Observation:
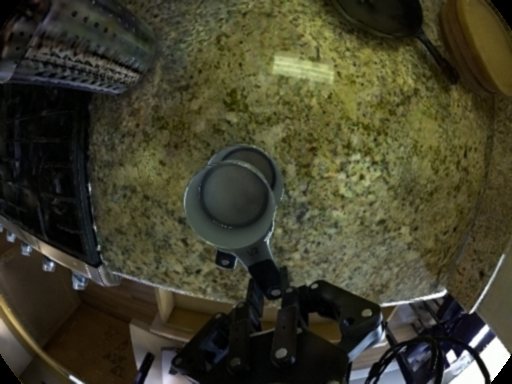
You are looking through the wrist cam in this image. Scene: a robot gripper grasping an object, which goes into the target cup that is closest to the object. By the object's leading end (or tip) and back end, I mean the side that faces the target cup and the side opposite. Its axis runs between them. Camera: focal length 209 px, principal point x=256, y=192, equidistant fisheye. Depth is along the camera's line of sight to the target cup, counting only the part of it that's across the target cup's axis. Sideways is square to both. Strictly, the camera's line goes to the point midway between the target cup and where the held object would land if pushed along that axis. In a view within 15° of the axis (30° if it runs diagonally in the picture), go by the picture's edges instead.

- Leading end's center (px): x=233, y=195
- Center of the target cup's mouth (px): x=241, y=186
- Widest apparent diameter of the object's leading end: 71 px
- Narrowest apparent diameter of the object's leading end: 68 px
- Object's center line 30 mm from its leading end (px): x=228, y=207
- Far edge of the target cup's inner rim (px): x=226, y=220
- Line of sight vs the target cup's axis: 15°
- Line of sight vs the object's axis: 18°
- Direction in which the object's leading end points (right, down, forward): [0.02, -0.27, 0.96]
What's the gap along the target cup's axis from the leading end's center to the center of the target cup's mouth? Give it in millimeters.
Can't tell exactly from this far: roughly 21 to 43 mm. A closer look would settle it.
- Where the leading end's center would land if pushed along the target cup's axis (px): x=236, y=188
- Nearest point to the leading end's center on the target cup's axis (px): x=238, y=193
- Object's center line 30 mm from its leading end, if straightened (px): x=227, y=206
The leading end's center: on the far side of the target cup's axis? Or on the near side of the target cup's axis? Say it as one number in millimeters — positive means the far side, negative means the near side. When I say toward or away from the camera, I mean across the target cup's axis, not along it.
4.3
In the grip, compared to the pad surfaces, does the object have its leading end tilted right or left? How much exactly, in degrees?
Right, 1°
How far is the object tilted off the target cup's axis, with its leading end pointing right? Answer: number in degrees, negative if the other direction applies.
-1
